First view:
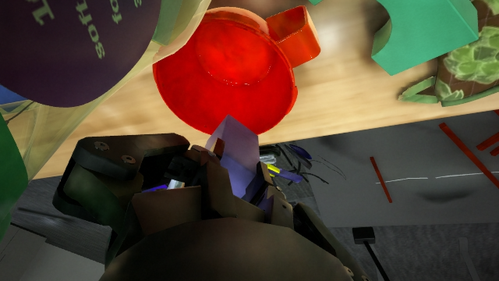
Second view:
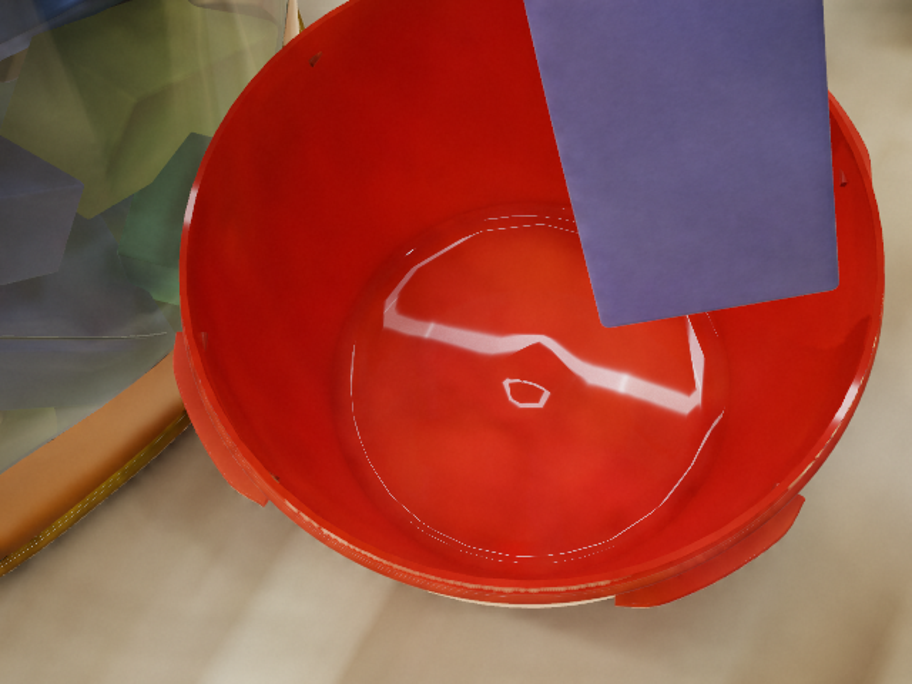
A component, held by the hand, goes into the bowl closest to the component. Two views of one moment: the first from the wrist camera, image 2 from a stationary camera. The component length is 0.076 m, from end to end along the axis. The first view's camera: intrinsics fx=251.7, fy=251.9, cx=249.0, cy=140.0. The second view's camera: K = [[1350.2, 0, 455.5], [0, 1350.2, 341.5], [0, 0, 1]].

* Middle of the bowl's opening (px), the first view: [223, 92]
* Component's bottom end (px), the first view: [232, 138]
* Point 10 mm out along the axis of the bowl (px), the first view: [221, 98]
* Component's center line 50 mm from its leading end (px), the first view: [227, 163]
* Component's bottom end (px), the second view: [705, 236]
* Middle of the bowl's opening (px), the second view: [526, 239]
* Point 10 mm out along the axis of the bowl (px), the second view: [525, 215]
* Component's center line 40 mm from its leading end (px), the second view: [673, 37]
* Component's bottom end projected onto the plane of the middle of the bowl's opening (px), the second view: [685, 312]
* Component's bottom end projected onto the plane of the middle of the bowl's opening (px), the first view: [237, 116]

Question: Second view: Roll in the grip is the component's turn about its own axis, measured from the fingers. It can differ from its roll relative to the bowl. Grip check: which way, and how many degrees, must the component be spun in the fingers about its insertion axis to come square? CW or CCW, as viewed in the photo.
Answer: CCW 7°

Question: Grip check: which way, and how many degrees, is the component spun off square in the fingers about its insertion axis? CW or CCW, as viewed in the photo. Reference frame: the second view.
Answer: CW 7°

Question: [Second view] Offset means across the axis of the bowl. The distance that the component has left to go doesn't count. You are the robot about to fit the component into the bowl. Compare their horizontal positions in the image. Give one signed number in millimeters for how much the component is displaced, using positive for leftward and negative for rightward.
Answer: -31.6 mm

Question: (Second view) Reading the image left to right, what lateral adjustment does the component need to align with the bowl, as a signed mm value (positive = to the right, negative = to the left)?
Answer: -31.6 mm

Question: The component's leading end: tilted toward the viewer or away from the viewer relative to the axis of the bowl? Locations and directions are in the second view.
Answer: Toward

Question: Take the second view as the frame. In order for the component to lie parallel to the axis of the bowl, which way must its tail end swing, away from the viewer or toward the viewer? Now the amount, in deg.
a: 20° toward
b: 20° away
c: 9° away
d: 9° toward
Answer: a

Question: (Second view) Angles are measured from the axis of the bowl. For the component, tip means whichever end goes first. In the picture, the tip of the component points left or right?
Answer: right

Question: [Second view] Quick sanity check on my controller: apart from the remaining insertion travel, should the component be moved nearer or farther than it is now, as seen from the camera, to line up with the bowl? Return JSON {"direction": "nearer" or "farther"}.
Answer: {"direction": "farther"}

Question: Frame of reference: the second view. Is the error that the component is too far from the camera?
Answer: No

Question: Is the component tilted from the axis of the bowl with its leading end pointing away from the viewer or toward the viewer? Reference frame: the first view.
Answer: Away

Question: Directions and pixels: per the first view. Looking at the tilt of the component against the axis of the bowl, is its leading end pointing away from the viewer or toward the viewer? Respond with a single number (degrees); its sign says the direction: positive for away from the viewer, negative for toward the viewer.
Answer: +24
